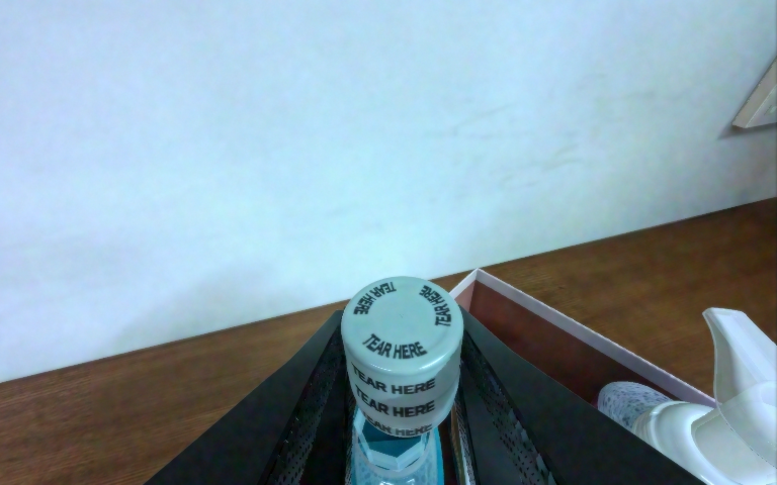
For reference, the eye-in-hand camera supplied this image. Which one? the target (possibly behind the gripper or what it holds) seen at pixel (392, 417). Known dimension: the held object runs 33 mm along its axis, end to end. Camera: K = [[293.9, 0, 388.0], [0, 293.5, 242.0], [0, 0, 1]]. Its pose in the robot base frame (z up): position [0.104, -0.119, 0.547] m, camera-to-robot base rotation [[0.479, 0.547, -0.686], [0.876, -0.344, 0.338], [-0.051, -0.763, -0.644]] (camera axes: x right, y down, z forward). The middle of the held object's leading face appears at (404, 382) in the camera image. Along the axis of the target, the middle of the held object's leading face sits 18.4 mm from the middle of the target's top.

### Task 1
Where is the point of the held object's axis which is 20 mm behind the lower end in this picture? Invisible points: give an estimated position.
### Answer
(402, 344)
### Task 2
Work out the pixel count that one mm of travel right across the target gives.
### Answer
2.9
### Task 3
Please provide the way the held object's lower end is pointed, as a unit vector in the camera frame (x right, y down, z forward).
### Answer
[0.06, 0.81, 0.59]
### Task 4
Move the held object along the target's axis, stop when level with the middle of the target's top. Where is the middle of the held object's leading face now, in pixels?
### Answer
(405, 406)
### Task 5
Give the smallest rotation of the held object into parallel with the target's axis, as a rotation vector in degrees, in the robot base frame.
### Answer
[2, 4, 0]
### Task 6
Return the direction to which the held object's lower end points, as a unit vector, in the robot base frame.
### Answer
[0.07, -0.03, -1.00]
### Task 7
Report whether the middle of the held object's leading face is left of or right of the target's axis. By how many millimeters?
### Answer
5.0 mm right
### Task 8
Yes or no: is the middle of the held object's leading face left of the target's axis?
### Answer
No
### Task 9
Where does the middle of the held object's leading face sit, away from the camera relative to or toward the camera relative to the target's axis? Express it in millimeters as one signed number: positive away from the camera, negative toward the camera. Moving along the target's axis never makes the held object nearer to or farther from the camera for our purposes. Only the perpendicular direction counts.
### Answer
3.3
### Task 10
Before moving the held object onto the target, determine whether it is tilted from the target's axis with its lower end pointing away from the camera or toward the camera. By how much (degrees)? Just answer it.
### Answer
4° toward
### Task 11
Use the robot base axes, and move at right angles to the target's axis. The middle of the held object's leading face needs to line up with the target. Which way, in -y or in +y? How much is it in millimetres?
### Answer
5.9 mm -y
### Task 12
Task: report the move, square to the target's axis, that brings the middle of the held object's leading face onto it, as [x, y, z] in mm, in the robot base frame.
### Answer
[0.9, -5.9, 0.0]
